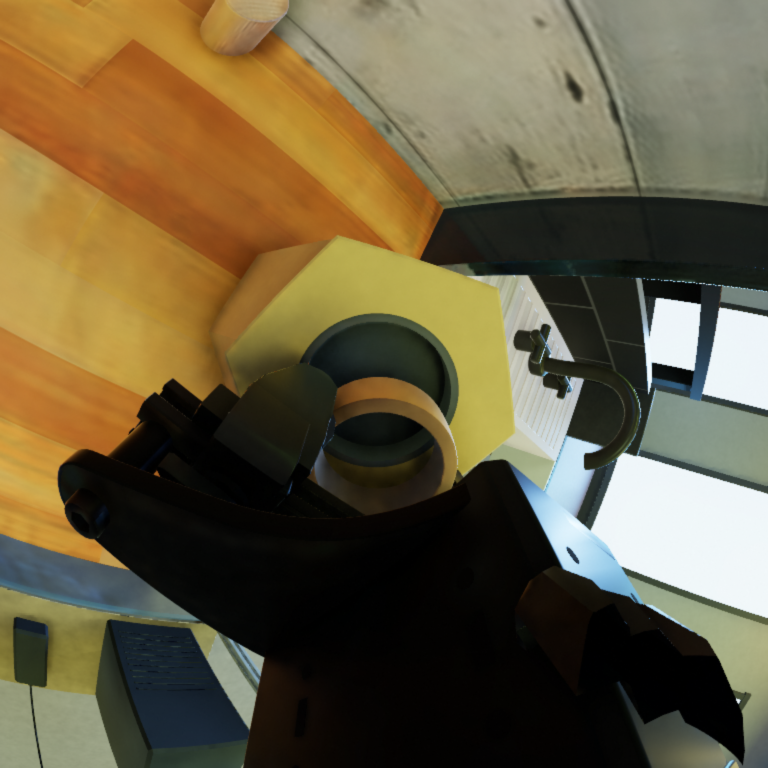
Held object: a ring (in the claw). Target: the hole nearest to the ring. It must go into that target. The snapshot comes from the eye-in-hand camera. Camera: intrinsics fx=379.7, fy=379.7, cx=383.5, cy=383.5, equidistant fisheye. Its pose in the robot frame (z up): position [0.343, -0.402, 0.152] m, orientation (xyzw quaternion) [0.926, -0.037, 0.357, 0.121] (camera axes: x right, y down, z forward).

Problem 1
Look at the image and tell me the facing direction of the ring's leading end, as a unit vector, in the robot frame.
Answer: [0.64, 0.10, -0.76]

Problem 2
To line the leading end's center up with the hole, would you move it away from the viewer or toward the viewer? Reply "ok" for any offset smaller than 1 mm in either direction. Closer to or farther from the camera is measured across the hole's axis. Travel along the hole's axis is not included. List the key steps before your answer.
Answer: Leading end at (378, 442), hole at (376, 396)
Gap along the axis ≈ 2.1 mm
Pushed straight in, it lands at (377, 438)
Its miss has a component of 42.5 px away from the viewer
Scale that way ≈ 3.18 px/mm
Offset = 42.5 / 3.18 = 13.4 mm
Answer: toward

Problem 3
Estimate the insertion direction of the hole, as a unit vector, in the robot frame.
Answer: [0.63, 0.09, -0.77]

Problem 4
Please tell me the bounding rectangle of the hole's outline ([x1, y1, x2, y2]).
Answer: [301, 321, 450, 460]

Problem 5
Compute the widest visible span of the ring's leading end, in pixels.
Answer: 139 px

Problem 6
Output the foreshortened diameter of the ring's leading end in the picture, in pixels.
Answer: 121 px

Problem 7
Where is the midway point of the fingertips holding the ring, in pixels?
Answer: (374, 447)

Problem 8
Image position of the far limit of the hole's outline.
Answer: (380, 460)

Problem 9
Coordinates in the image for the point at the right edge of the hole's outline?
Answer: (451, 392)

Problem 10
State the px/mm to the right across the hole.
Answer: 3.6

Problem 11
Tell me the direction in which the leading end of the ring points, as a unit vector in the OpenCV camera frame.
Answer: [-0.03, -0.35, 0.94]

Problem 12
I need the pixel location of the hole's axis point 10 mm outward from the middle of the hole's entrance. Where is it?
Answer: (377, 411)

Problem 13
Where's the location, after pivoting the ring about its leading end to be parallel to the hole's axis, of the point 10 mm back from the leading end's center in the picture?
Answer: (379, 460)
